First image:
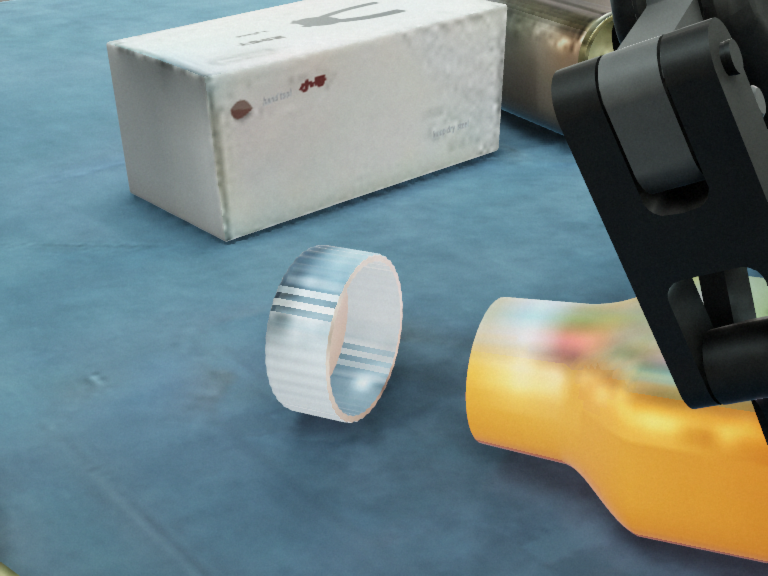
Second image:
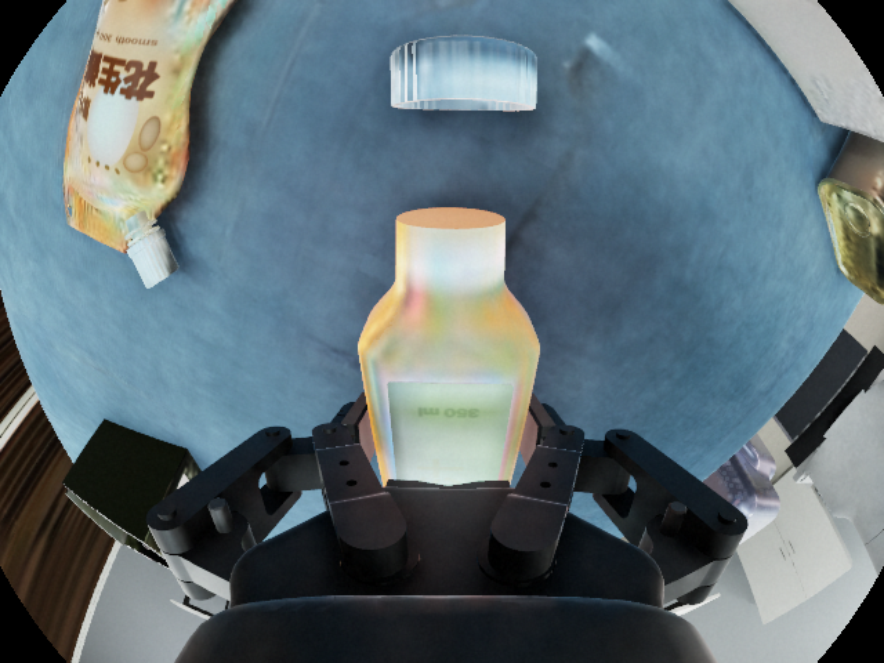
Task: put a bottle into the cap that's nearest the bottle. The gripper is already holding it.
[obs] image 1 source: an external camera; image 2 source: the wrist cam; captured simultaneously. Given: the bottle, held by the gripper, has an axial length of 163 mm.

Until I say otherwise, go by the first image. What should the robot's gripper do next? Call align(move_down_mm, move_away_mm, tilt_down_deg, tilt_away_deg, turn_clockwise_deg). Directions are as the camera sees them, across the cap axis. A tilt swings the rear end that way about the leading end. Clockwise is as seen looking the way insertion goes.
align(-1.5, 3.3, 2, 1, 0)
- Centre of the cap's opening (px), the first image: (366, 338)
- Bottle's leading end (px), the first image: (495, 370)
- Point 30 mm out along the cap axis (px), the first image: (484, 361)
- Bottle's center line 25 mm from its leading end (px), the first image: (603, 387)
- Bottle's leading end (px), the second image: (450, 216)
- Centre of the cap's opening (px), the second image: (463, 105)
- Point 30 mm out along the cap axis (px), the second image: (462, 203)
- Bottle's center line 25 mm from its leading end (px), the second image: (449, 291)
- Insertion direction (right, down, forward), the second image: [0.00, -0.84, -0.54]
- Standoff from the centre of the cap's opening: 34.0 mm
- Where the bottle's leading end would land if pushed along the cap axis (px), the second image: (451, 105)
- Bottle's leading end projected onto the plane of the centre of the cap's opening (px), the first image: (359, 343)
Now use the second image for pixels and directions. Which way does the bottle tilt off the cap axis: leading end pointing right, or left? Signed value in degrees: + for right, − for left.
0
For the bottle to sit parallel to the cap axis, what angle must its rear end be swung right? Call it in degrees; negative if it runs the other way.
0
